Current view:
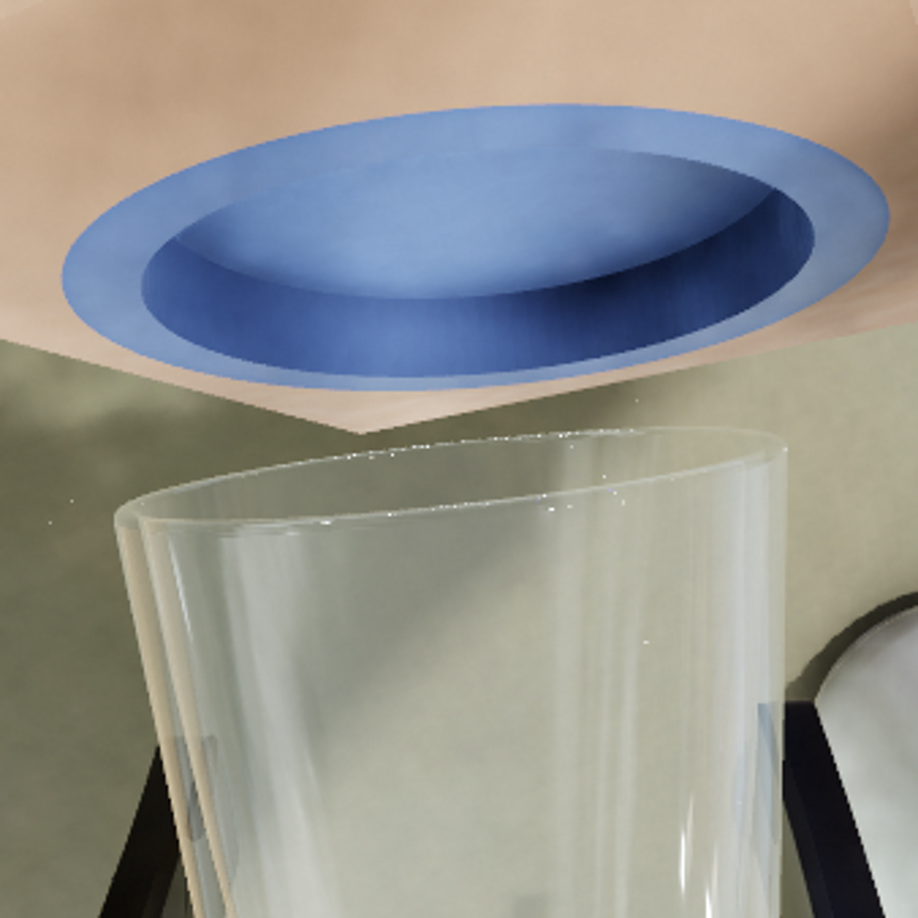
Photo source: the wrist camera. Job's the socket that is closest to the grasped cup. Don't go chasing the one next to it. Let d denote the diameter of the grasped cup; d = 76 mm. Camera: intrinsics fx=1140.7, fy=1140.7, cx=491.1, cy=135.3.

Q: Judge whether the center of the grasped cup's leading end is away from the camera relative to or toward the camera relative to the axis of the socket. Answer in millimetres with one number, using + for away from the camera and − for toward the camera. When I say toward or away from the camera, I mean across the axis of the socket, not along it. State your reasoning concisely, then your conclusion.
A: Leading end at (454, 465), socket at (481, 290)
Gap along the axis ≈ 18.2 mm
Pushed straight in, it lands at (445, 315)
Its miss has a component of 22.0 px away from the camera
Scale that way ≈ 2.57 px/mm
Offset = 22.0 / 2.57 = 8.6 mm
Answer: +8.6
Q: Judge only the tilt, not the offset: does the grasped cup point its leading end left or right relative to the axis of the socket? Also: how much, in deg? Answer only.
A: Left, 1°
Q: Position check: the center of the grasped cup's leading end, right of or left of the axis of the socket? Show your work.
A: Leading end at (454, 465), socket at (481, 290)
Gap along the axis ≈ 18.2 mm
Pushed straight in, it lands at (445, 315)
Its miss has a component of 38.4 px left
Scale that way ≈ 8.27 px/mm
Offset = 38.4 / 8.27 = 4.6 mm
Answer: Left
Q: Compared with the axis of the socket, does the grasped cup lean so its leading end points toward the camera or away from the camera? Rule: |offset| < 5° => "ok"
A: Toward
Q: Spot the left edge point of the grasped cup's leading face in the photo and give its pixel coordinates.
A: (127, 499)
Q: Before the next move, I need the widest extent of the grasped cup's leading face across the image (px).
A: 677 px
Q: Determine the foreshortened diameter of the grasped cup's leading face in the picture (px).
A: 65 px
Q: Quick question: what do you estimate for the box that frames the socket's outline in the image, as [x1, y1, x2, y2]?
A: [140, 148, 814, 377]
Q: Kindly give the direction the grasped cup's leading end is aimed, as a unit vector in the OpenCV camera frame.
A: [-0.10, -0.98, 0.19]
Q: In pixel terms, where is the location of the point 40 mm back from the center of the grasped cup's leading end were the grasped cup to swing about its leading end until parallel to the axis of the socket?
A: (480, 866)
